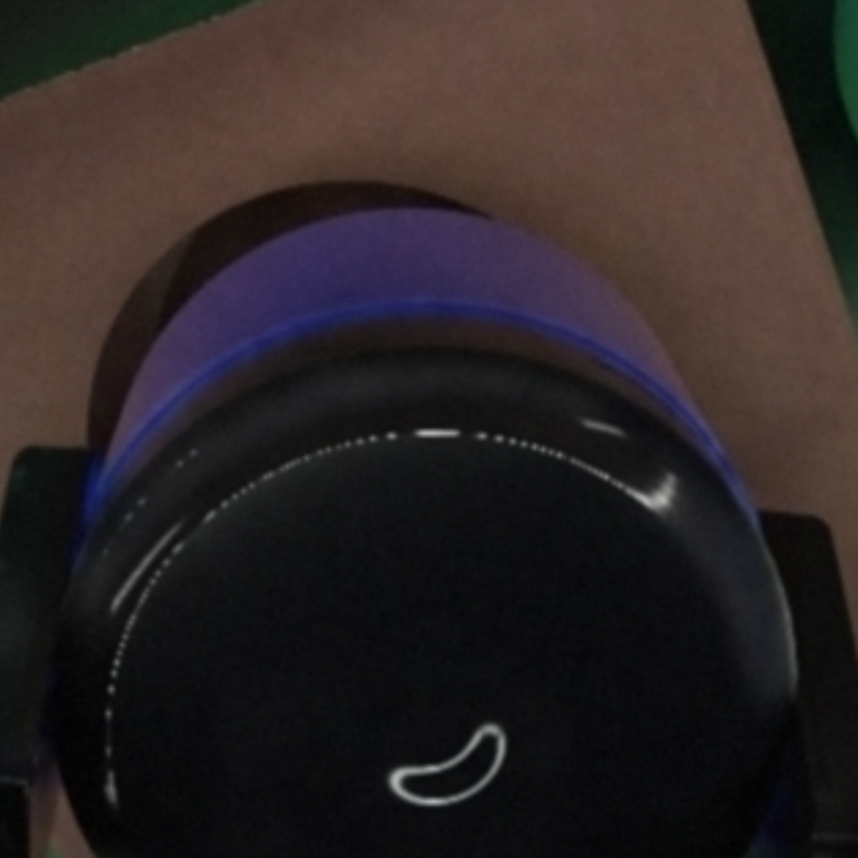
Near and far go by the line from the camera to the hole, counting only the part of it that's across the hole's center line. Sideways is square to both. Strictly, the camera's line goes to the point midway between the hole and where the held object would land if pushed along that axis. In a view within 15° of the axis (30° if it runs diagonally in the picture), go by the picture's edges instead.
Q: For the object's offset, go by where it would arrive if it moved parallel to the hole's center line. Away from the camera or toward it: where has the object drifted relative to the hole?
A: Toward it

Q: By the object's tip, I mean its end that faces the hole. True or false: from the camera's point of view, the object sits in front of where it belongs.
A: True

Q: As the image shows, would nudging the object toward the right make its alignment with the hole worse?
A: Yes

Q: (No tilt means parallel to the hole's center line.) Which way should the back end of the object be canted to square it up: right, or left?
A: It should be canted left.
